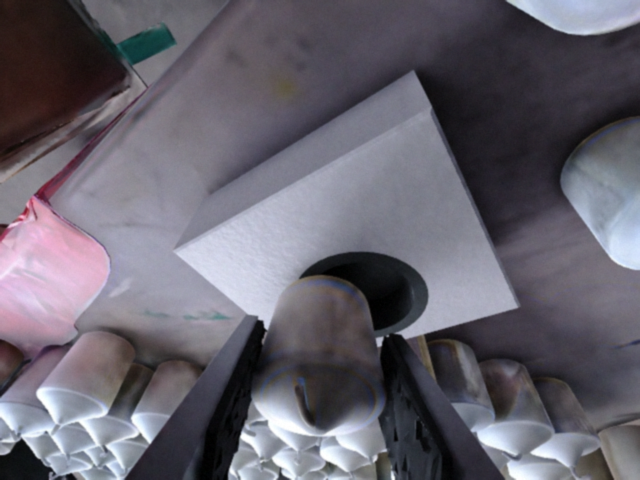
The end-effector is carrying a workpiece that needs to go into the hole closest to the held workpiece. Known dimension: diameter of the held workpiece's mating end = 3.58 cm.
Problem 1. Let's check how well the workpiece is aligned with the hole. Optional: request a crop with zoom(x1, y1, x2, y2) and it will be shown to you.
zoom(170, 130, 520, 480)
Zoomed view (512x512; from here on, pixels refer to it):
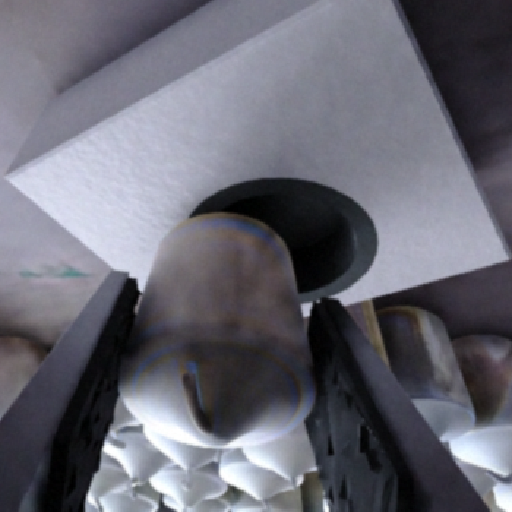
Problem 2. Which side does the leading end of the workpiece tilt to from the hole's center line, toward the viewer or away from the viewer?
Away
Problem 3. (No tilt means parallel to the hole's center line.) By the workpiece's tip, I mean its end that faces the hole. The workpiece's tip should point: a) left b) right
b
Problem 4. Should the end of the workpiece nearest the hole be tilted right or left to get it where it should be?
right
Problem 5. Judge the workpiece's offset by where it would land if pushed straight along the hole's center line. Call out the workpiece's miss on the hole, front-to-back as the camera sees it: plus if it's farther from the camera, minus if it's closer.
+1.2 mm
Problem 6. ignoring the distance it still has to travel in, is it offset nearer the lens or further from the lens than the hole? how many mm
further from the lens, 1.2 mm
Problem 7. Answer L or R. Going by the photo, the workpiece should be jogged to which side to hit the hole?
R
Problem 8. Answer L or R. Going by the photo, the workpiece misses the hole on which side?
L
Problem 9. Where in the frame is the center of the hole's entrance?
(277, 249)
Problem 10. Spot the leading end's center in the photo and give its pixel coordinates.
(223, 261)
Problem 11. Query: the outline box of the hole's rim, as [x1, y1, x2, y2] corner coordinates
[200, 194, 357, 294]
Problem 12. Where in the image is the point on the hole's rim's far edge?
(273, 295)
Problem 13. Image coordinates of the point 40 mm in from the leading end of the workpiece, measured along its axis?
(214, 410)
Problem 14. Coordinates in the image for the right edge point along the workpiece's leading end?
(288, 262)
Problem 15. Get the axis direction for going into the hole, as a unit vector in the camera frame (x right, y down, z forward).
[0.08, -0.65, 0.76]
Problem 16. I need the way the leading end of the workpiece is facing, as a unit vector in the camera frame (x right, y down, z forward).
[0.05, -0.53, 0.85]
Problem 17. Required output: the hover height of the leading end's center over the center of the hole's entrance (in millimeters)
3.6 mm
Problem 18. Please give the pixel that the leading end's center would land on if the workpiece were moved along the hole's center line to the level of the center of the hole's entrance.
(224, 250)
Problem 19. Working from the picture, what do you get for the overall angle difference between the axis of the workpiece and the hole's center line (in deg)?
9 degrees
